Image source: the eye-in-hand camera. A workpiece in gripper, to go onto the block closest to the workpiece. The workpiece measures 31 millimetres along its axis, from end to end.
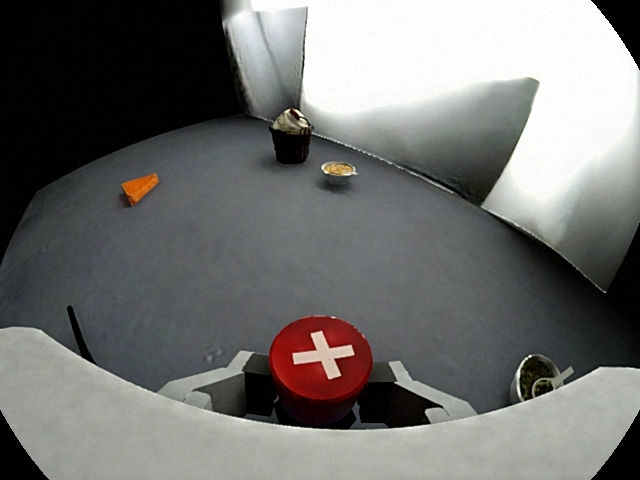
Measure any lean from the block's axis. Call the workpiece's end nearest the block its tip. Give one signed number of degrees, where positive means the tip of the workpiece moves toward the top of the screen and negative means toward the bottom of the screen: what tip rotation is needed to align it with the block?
5
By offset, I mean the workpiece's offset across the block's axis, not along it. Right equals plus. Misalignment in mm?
1.1 mm
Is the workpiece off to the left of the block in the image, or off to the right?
It's off to the right.
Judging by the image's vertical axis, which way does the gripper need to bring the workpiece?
Down
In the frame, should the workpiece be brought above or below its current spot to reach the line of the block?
Below
